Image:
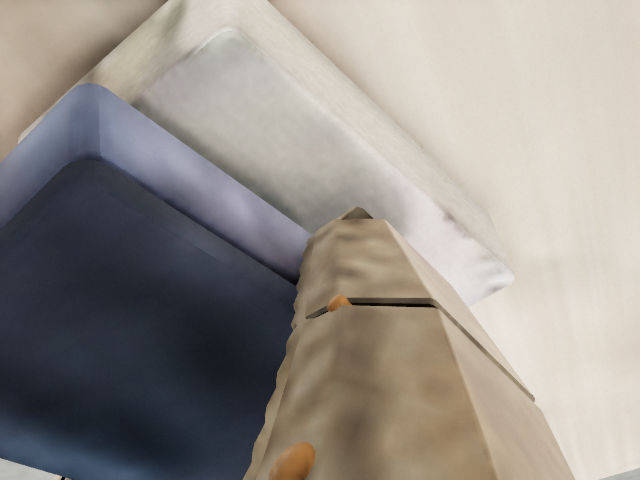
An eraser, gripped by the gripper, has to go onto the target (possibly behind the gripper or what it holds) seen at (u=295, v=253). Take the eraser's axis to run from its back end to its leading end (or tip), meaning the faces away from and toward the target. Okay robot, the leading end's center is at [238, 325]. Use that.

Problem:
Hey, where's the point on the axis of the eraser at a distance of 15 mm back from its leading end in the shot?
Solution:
[248, 378]
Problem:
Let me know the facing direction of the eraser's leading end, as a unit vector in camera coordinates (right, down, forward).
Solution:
[-0.23, -0.67, 0.71]
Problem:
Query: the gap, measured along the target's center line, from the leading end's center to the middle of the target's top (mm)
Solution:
10.8 mm
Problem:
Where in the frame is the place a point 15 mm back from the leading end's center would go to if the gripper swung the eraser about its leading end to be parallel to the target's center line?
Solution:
[244, 383]
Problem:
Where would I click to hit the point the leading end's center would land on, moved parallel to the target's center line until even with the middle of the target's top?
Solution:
[234, 287]
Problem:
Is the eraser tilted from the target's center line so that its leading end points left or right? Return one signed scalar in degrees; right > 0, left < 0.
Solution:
-4
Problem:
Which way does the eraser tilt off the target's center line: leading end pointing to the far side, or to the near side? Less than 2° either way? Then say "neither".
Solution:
far side
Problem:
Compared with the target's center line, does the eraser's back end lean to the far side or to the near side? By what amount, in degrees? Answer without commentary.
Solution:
near side, 6°
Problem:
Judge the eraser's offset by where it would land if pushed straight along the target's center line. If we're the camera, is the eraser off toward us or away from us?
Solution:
away from us
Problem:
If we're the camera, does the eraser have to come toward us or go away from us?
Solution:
toward us
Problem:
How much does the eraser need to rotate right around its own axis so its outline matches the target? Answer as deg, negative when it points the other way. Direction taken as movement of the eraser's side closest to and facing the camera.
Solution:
1
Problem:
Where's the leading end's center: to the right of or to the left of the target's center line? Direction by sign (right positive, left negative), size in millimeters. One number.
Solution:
-15.1
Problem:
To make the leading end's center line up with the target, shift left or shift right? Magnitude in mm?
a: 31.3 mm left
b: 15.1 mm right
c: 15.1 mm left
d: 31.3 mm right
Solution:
b
